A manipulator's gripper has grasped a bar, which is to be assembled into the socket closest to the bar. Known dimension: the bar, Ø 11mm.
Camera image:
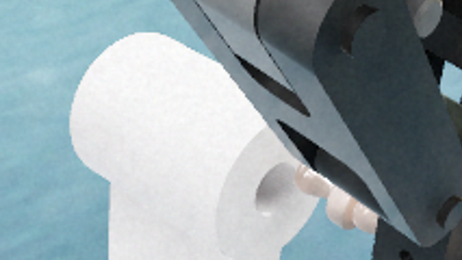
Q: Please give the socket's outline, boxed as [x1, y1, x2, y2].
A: [254, 162, 296, 215]

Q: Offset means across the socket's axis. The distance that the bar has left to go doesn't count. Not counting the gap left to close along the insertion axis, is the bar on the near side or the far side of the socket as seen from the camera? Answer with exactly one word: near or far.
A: far

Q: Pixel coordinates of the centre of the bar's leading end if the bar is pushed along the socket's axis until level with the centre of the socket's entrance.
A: [297, 167]

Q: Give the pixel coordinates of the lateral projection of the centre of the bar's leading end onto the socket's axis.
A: [280, 191]

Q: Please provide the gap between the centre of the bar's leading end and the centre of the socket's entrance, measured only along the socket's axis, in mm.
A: 1.2 mm

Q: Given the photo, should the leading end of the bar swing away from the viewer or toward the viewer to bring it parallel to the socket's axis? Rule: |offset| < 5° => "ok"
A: ok

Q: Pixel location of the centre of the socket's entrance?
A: [275, 189]

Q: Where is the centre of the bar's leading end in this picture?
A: [302, 170]

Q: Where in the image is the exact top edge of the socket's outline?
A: [290, 163]

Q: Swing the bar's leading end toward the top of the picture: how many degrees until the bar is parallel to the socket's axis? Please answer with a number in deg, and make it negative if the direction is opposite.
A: -2
